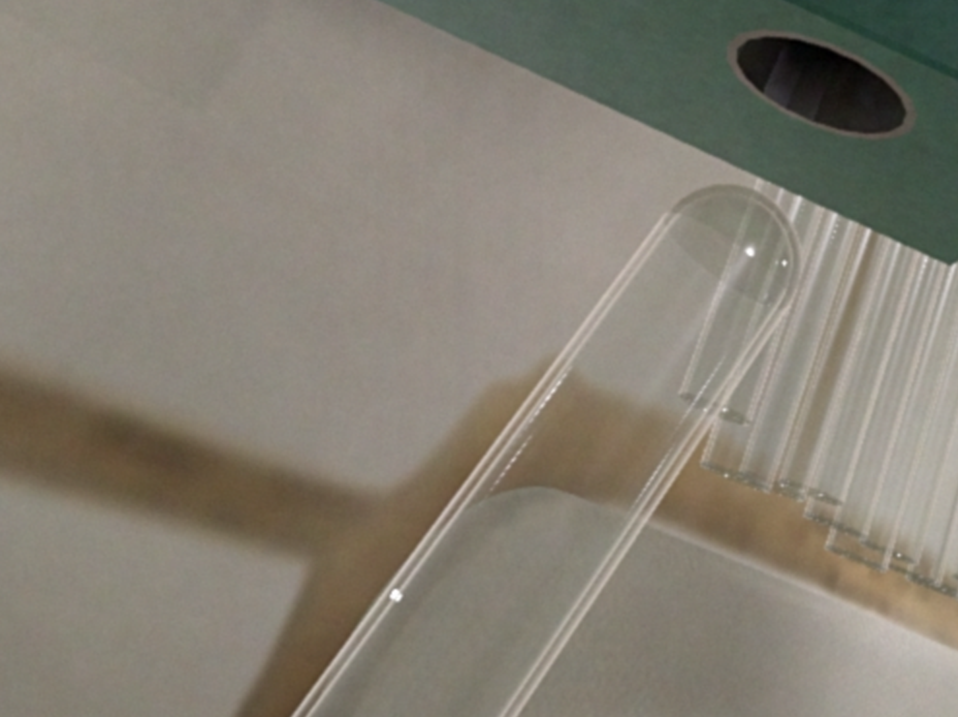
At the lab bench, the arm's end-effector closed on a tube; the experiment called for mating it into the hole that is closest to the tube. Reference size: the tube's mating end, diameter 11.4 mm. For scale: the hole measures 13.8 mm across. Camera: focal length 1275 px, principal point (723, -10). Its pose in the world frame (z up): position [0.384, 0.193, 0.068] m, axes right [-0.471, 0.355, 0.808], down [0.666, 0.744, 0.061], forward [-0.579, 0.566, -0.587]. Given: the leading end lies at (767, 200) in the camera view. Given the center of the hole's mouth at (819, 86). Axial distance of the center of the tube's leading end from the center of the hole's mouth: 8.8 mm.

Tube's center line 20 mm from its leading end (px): (608, 427)
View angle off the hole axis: 66 degrees
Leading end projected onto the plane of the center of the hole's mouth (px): (808, 102)
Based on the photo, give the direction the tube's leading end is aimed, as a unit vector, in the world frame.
[-0.98, -0.10, 0.17]
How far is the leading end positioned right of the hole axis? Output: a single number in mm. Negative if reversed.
0
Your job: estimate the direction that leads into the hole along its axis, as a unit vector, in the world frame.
[-0.98, -0.22, 0.00]
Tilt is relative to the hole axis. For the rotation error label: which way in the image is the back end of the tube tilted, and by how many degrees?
Left, 12°
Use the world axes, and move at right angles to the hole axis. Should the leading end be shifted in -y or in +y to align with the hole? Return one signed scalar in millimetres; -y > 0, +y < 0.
3
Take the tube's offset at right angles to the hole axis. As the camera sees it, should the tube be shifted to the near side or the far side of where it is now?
the near side
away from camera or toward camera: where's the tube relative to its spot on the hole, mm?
away from camera, 4 mm
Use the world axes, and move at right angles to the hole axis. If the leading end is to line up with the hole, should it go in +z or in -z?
+z
